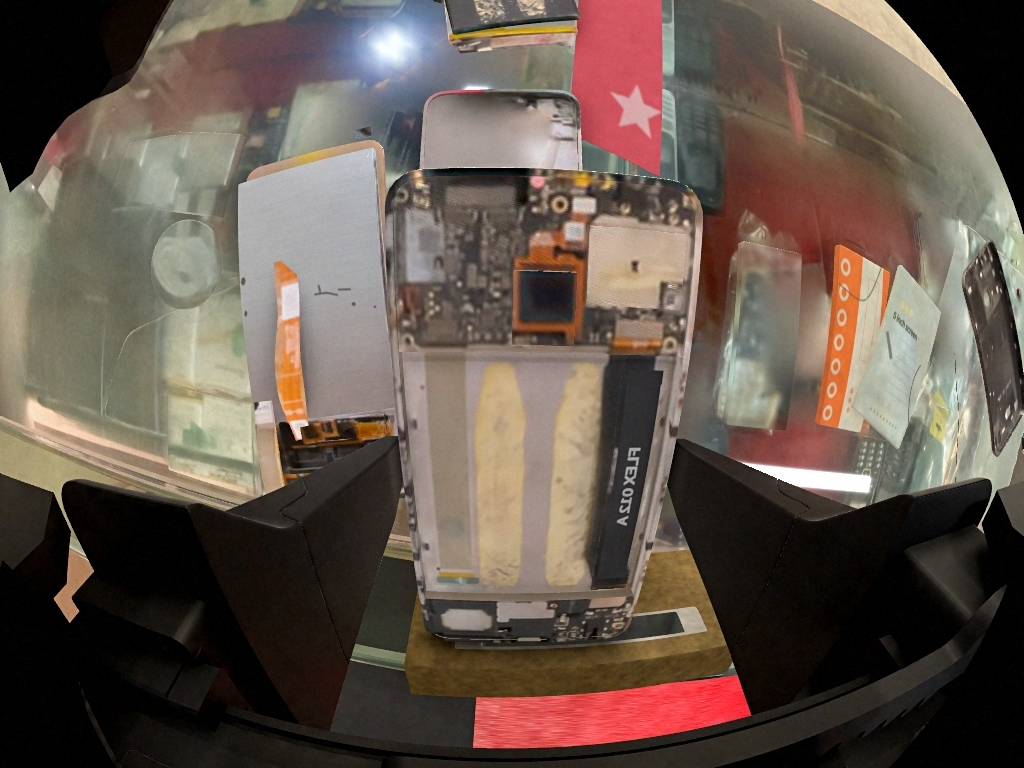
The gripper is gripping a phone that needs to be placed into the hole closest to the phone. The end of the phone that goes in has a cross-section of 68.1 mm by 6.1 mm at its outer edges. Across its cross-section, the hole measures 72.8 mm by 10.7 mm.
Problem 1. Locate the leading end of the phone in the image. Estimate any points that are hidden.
(526, 636)
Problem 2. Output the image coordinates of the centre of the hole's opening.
(585, 631)
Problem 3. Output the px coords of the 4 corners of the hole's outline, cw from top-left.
(481, 623), (676, 611), (684, 632), (480, 646)
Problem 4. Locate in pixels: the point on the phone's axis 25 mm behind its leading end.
(529, 588)
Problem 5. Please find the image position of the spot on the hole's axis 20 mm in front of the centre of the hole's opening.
(592, 594)
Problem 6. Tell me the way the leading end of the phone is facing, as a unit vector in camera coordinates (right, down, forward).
[-0.02, 0.94, 0.34]
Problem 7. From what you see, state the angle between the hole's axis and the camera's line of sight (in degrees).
38.9
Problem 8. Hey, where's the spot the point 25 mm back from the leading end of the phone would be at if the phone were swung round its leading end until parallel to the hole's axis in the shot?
(530, 588)
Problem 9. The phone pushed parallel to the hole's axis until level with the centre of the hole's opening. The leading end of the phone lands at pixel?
(526, 640)
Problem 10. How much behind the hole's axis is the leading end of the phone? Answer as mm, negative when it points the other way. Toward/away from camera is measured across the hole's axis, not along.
-7.0
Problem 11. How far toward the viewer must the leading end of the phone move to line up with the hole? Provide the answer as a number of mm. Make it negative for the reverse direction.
-7.0
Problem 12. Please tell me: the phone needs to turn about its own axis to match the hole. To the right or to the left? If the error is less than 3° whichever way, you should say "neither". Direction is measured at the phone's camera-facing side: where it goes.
neither
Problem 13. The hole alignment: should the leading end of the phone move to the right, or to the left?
right
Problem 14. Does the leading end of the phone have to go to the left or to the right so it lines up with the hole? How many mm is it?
19.8 mm right
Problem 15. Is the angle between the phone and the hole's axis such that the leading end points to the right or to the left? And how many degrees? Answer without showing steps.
0.3° right
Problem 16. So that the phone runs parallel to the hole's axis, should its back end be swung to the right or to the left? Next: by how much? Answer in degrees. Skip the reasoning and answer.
0.3° right
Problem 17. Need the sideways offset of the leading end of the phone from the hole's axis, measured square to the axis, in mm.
21.0
